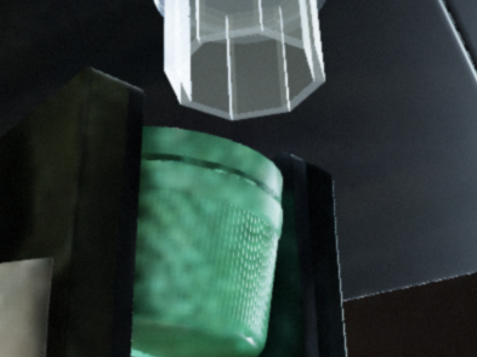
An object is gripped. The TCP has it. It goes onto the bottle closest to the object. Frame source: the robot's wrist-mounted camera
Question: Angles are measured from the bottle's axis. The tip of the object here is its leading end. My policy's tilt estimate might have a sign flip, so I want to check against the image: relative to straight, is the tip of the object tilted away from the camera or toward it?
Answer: The tip is tilted toward the camera.
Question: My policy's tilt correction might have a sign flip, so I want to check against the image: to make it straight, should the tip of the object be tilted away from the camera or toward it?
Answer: The tip should be tilted away from the camera.
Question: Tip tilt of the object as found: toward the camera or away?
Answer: As found, the tip is tilted 10° toward the camera.
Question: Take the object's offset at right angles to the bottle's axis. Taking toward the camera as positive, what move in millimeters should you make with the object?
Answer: 2.5 mm
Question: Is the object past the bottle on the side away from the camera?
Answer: Yes
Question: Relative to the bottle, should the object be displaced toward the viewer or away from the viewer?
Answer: Toward the viewer
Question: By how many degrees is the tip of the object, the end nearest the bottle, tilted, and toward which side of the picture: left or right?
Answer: 9° to the right
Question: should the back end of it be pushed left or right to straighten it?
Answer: right
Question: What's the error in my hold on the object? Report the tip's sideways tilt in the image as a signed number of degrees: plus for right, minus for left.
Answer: 9°
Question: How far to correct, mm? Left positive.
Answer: -8.4 mm
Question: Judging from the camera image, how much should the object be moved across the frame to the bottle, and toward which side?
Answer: 8.4 mm toward the right
